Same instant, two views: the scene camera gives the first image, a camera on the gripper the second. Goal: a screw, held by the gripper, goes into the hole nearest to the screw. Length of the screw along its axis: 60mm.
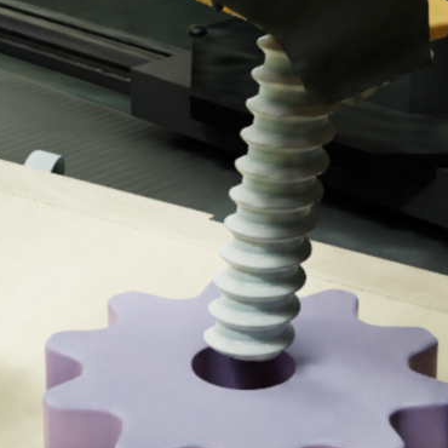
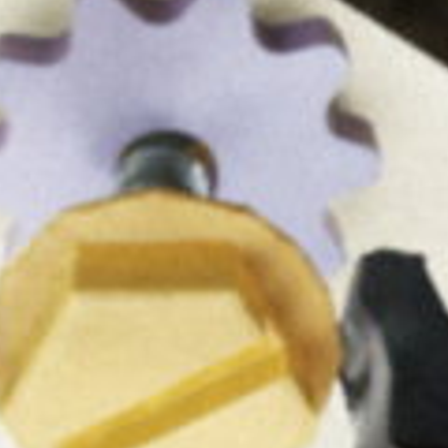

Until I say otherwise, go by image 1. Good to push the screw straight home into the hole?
Not yet. Tilt the screw's rear end 9.8° to the left, pivoting on its leading end. Then slide it straight in.
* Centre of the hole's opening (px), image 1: [243, 364]
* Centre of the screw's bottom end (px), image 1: [243, 346]
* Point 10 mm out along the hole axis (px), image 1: [243, 293]
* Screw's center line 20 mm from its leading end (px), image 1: [270, 203]
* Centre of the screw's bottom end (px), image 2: [163, 185]
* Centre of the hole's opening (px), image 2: [166, 176]
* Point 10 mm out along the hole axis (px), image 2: [166, 216]
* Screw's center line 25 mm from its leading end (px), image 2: [162, 264]
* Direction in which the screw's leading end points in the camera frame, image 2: [0.14, -0.37, 0.92]
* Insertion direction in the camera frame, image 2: [0.11, -0.52, 0.85]
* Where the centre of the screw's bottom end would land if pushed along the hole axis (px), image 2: [163, 176]
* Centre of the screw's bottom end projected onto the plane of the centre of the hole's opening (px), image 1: [243, 363]
